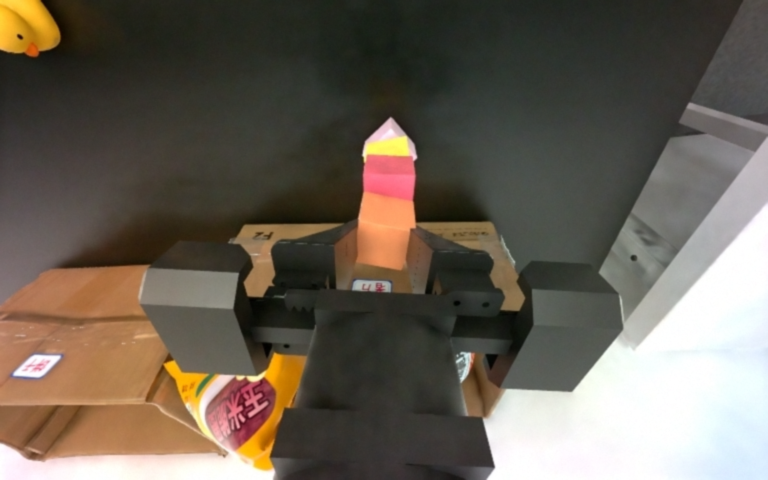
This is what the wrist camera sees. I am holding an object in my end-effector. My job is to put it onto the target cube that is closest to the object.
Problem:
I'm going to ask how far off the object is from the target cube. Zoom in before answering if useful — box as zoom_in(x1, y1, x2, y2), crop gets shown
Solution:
zoom_in(340, 160, 460, 280)
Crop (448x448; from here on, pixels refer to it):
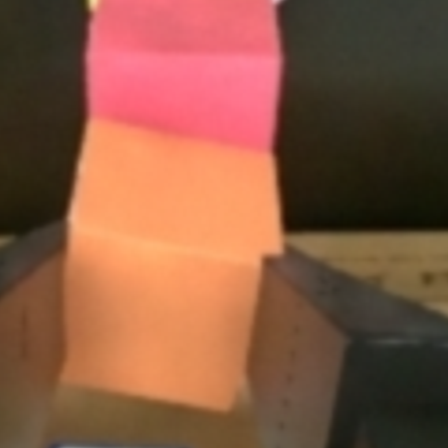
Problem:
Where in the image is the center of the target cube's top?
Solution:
[181, 144]
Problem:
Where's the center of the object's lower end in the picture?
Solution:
[162, 208]
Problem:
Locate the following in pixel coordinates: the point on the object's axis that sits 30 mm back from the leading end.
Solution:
[157, 308]
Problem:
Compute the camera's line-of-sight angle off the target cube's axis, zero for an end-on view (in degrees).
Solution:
30.8°
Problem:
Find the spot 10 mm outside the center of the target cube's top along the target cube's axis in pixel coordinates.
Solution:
[180, 172]
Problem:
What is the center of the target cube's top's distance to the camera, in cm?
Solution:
19.7 cm
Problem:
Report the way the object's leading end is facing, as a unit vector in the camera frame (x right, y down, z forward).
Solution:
[0.03, -0.65, 0.76]
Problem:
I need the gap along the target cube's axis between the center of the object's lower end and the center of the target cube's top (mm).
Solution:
2 mm
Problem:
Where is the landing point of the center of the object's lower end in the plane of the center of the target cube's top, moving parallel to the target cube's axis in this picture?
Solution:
[162, 202]
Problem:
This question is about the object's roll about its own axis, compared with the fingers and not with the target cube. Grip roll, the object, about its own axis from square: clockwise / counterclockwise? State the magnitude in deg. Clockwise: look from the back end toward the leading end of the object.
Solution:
clockwise, 9.8°
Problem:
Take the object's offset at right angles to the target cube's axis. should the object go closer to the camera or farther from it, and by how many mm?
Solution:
closer to the camera, 13 mm
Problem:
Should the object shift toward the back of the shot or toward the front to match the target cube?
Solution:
Toward the front
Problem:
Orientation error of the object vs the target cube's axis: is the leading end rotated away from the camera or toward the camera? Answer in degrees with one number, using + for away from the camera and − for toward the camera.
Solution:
-1.1
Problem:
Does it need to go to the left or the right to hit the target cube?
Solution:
right
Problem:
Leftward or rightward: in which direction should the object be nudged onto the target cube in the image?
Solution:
Rightward
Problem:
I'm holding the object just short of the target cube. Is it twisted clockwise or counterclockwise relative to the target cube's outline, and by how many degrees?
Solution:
Clockwise, 11.1 degrees.
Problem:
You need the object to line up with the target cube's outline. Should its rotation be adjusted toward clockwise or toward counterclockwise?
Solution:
It should be adjusted toward counterclockwise.
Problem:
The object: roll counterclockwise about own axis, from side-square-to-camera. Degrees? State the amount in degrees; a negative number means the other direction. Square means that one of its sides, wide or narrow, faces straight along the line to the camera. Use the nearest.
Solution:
-10.6
